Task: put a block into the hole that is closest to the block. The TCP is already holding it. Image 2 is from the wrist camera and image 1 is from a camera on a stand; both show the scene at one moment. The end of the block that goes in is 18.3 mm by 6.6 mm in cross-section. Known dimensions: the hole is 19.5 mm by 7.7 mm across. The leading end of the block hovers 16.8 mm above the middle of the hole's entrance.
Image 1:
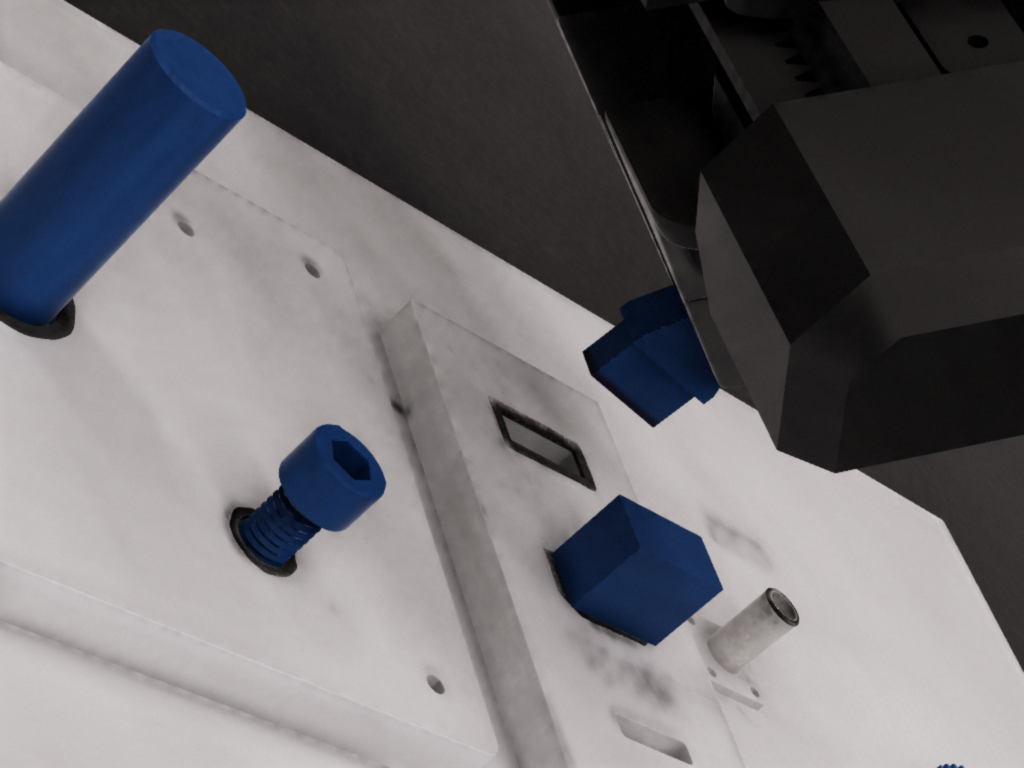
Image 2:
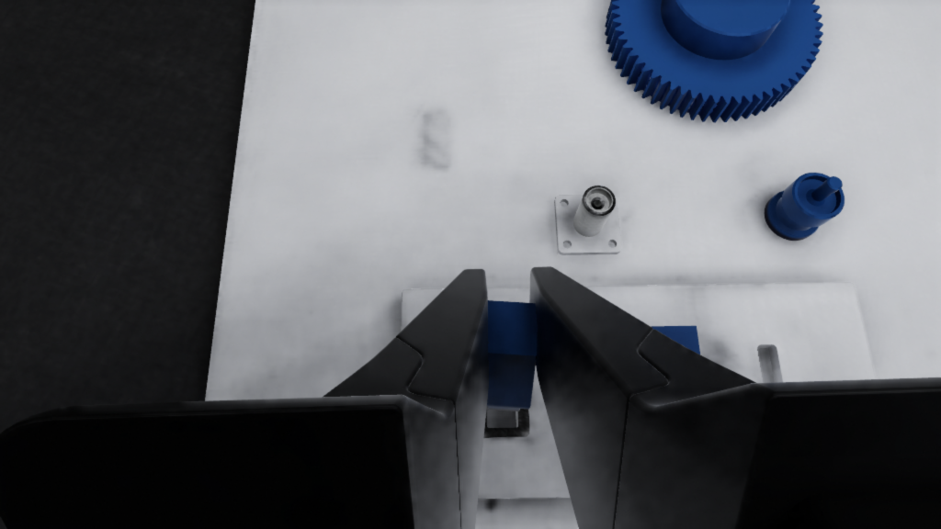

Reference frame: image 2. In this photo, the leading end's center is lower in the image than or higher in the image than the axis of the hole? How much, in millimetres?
higher, 2.1 mm
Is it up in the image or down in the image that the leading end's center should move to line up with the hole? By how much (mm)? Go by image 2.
down, 2.1 mm
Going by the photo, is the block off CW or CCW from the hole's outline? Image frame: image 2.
It's off 4.9° CW.
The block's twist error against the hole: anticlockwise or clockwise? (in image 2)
The twist error is clockwise.
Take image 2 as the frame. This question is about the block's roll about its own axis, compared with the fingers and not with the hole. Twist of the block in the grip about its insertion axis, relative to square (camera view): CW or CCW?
CW
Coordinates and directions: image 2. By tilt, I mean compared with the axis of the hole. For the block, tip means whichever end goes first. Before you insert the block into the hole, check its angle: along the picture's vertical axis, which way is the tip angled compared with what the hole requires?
Down
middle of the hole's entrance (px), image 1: (543, 444)
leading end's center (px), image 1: (618, 390)
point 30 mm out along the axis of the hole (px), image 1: (663, 336)
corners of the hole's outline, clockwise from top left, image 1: (499, 409), (574, 449), (586, 479), (511, 440)
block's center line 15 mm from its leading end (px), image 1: (685, 339)
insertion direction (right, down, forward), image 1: [-0.68, 0.63, 0.37]
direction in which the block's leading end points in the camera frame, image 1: [-0.76, 0.59, 0.29]
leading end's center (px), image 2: (505, 367)
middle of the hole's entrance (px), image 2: (501, 386)
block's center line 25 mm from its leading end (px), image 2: (510, 330)
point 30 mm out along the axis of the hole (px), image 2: (508, 368)
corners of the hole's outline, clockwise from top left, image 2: (484, 346), (515, 346), (519, 427), (486, 428)
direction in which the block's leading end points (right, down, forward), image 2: [0.02, 0.43, 0.90]
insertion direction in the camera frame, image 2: [0.01, 0.31, 0.95]
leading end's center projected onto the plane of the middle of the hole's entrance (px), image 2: (501, 377)
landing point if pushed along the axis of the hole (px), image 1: (551, 449)
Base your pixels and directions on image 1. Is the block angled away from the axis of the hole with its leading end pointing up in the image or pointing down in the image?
up
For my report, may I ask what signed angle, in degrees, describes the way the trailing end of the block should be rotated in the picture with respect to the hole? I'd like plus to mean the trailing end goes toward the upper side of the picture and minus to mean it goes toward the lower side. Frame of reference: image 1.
+4.6°
